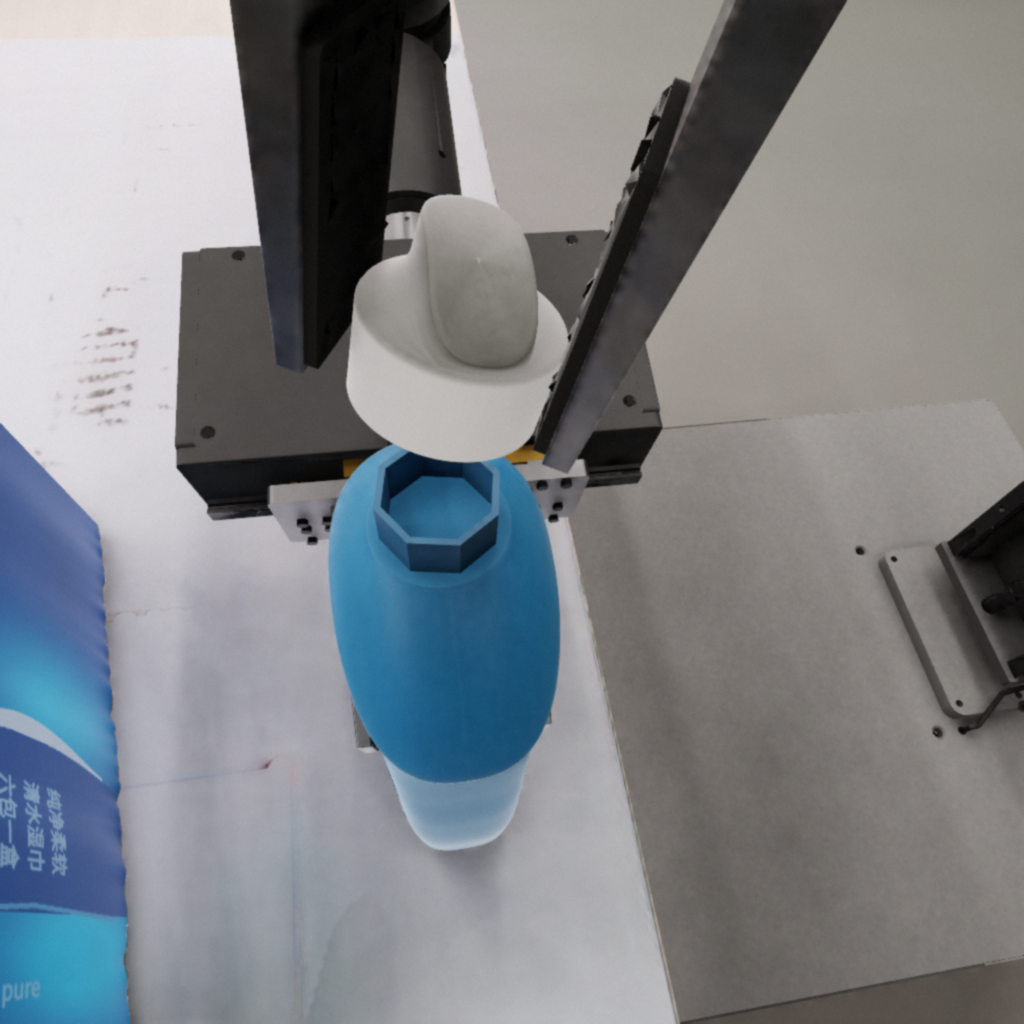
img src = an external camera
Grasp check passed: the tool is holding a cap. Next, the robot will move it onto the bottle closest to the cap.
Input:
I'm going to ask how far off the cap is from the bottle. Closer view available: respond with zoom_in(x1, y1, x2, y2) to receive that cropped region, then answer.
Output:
zoom_in(180, 290, 680, 790)
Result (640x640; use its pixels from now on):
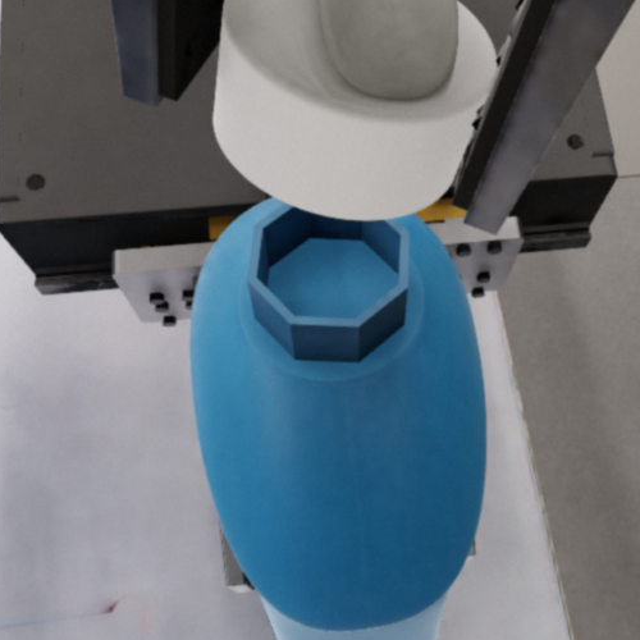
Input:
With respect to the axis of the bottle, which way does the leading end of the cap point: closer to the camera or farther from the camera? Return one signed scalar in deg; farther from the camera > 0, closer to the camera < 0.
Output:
-12
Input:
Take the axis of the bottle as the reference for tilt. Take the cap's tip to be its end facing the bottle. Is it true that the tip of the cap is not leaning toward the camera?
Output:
No
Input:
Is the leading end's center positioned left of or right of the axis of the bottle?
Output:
right
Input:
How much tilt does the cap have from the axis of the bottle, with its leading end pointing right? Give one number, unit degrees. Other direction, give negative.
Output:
-13
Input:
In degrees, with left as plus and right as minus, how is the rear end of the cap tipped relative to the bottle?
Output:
-13°
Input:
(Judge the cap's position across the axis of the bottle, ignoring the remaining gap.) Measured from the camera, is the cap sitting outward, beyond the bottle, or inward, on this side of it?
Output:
Inward
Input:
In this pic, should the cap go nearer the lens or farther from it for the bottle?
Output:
Farther
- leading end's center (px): (339, 133)
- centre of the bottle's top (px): (329, 255)
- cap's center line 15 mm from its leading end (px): (364, 33)
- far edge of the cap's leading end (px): (329, 60)
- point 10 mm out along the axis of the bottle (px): (327, 220)
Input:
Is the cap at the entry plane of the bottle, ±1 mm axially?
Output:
no
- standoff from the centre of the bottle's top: 32 mm
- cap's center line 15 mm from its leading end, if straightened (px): (336, 49)
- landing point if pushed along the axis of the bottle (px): (343, 262)
